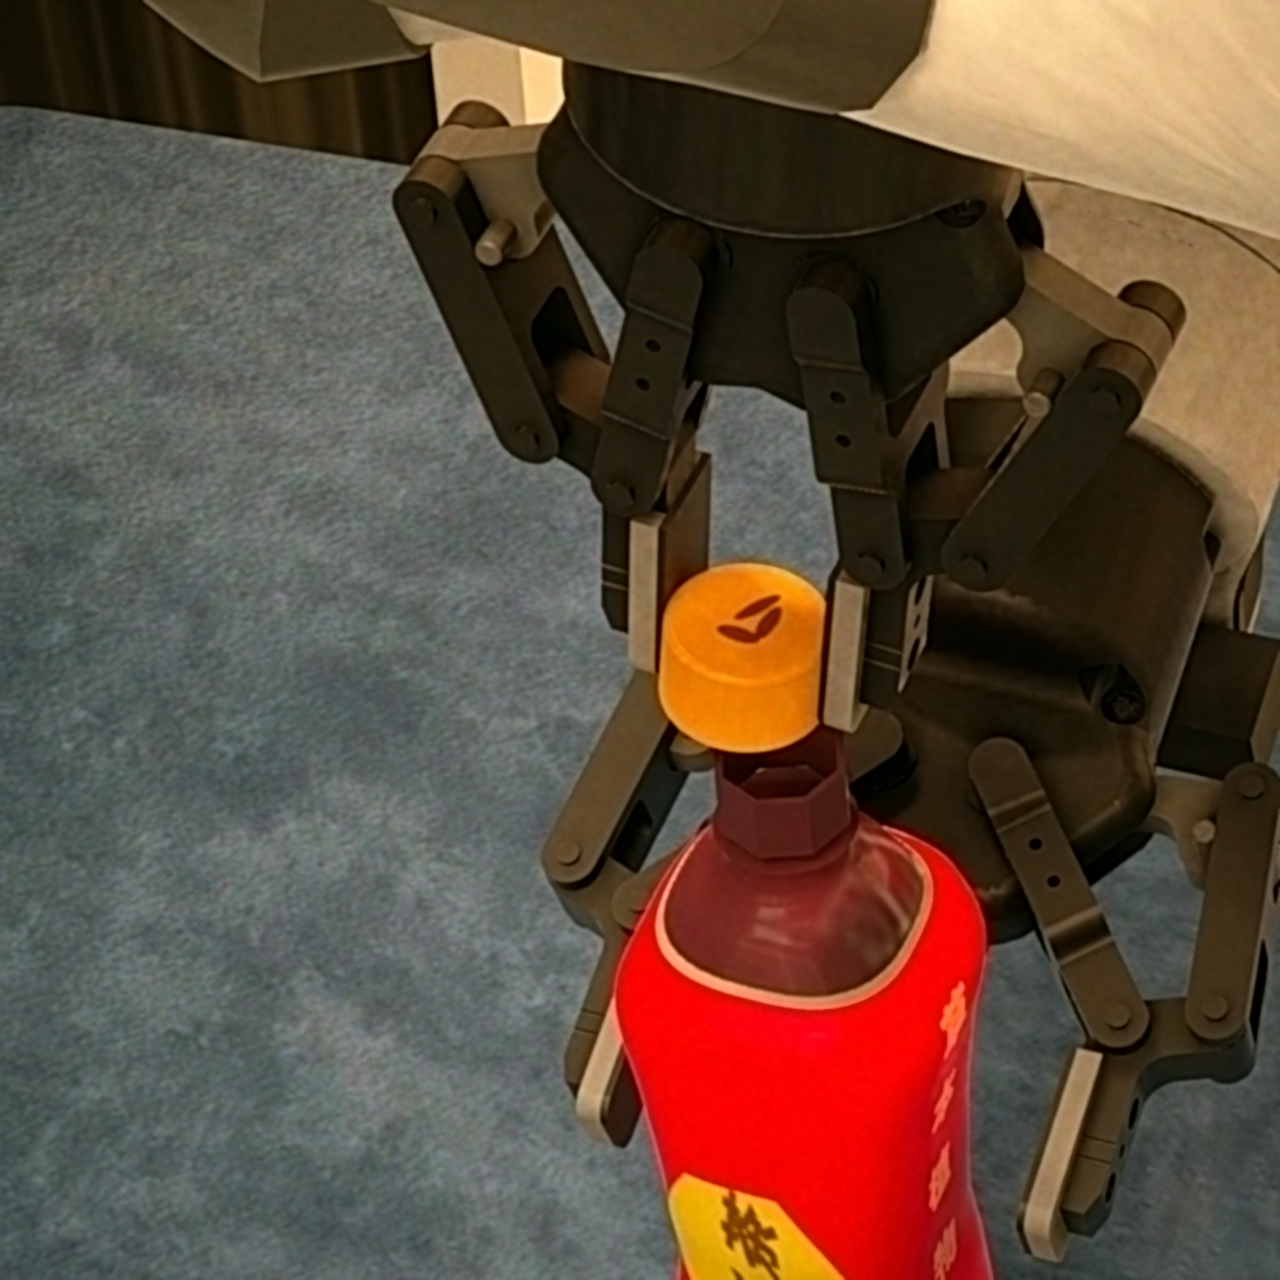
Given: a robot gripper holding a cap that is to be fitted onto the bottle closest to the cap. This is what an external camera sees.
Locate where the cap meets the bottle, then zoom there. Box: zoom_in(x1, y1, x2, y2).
zoom_in(520, 560, 870, 910)
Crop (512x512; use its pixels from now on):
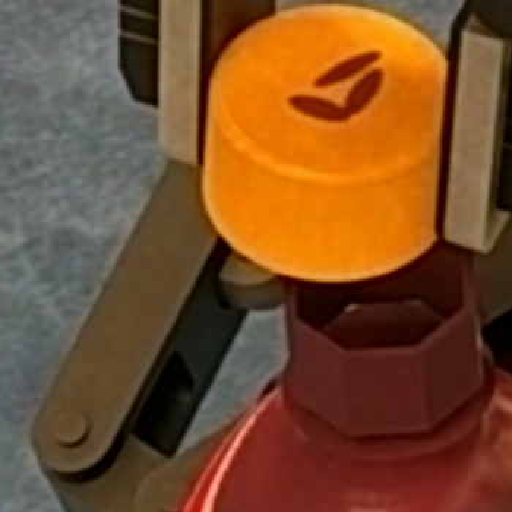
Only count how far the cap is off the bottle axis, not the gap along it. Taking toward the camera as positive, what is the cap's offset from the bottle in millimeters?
-5.7 mm
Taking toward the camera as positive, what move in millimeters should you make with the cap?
5.7 mm
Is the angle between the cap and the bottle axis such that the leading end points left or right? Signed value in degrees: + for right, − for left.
-7
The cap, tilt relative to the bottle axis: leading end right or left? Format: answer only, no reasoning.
left
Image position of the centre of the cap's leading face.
[328, 191]
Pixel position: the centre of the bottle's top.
[379, 286]
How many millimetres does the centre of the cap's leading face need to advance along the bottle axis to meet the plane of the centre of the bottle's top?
11.6 mm
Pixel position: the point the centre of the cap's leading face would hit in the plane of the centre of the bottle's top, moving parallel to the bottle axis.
[335, 257]
